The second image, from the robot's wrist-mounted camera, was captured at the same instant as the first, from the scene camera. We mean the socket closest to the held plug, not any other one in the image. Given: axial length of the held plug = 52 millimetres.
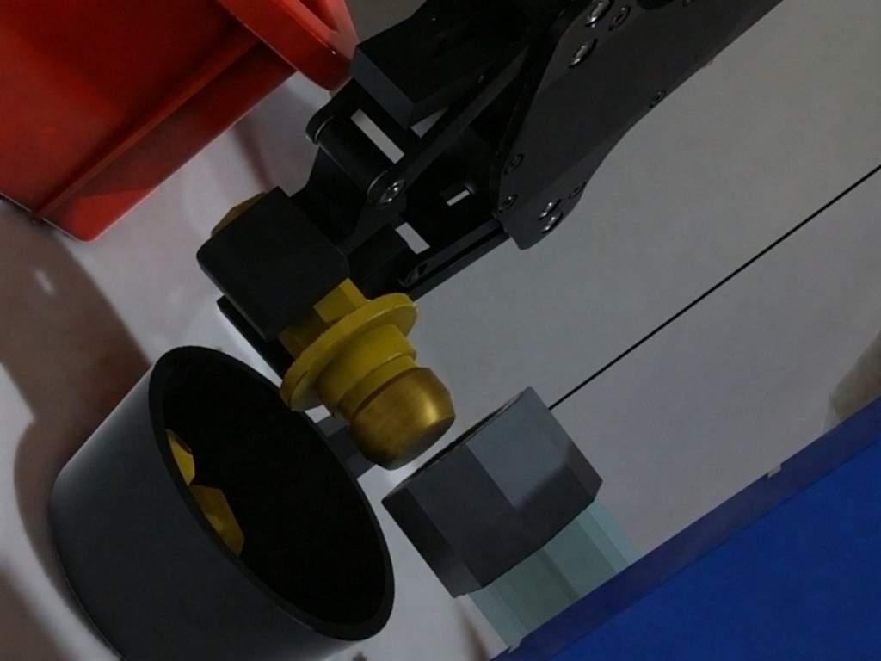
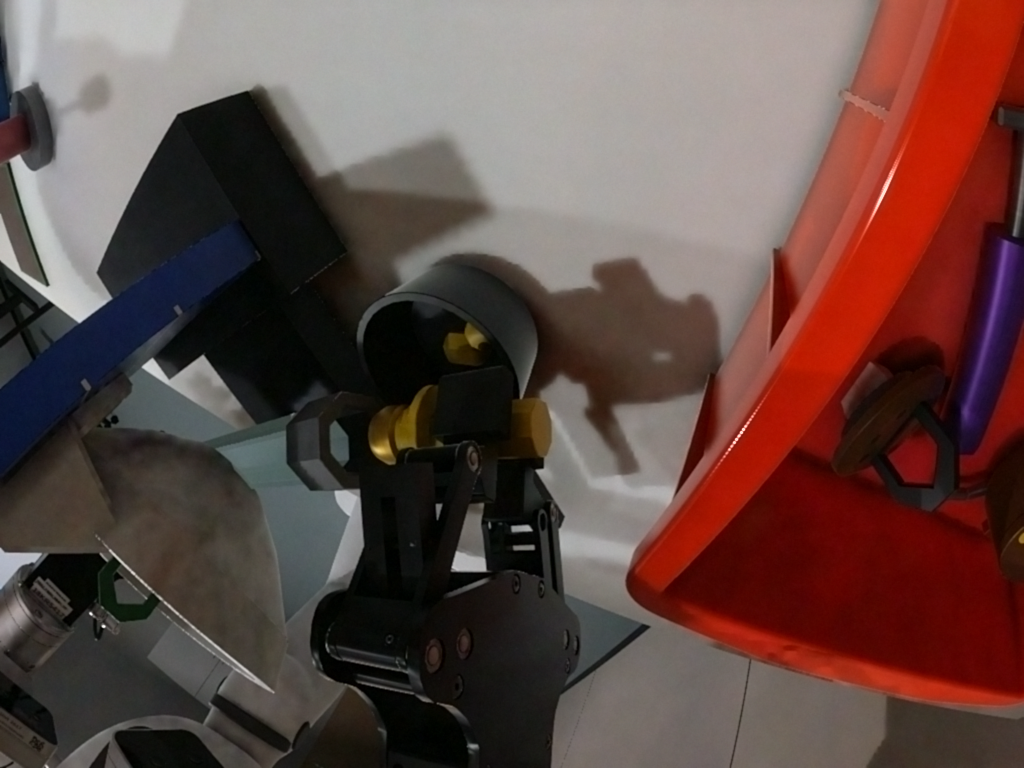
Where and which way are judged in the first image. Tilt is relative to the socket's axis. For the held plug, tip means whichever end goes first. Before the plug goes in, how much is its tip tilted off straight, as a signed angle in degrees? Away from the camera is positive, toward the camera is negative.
-13°

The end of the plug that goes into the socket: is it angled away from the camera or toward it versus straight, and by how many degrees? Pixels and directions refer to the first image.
Toward the camera, 13°

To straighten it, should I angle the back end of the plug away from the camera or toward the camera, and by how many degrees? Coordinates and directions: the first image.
Toward the camera, 13 degrees

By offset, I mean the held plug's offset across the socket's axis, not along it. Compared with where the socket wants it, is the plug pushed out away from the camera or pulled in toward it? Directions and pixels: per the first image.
Pushed out

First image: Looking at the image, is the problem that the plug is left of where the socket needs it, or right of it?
It's left of it.

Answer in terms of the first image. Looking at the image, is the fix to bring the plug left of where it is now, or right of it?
The fix is to bring it right.

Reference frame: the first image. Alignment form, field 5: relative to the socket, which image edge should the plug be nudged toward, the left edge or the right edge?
Right edge

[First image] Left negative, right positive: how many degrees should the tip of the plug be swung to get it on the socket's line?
-2°

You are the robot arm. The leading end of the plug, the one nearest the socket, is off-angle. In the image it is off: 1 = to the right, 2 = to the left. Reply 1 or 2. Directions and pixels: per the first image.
1
